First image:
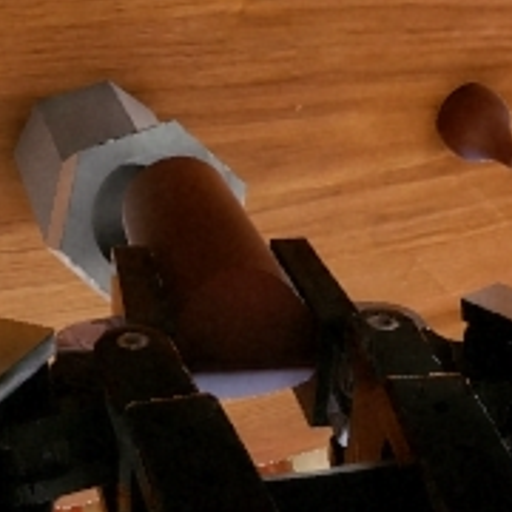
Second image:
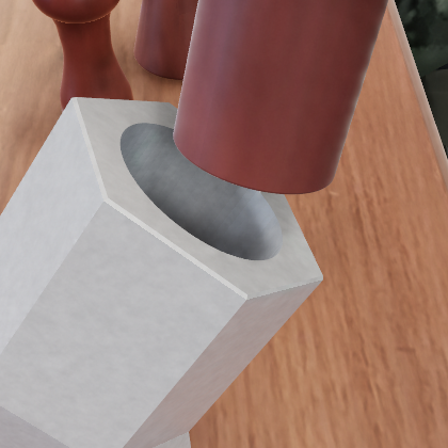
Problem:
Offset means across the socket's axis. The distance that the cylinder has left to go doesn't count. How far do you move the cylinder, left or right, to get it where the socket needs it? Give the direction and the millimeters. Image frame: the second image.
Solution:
3.0 mm left

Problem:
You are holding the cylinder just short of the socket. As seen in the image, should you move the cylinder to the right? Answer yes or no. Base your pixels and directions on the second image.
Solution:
No

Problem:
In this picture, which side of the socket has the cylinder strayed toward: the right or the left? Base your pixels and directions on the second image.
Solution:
It has strayed toward the right.

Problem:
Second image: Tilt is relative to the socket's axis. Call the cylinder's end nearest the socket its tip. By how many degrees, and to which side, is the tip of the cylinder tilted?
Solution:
21.6° to the right

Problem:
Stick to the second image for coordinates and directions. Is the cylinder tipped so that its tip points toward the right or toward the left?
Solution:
Its tip points toward the right.

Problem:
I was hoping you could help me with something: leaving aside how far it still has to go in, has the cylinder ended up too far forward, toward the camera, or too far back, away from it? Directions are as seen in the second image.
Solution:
forward

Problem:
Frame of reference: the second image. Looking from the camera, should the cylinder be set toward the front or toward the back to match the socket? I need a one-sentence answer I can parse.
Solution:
It should be set toward the back.
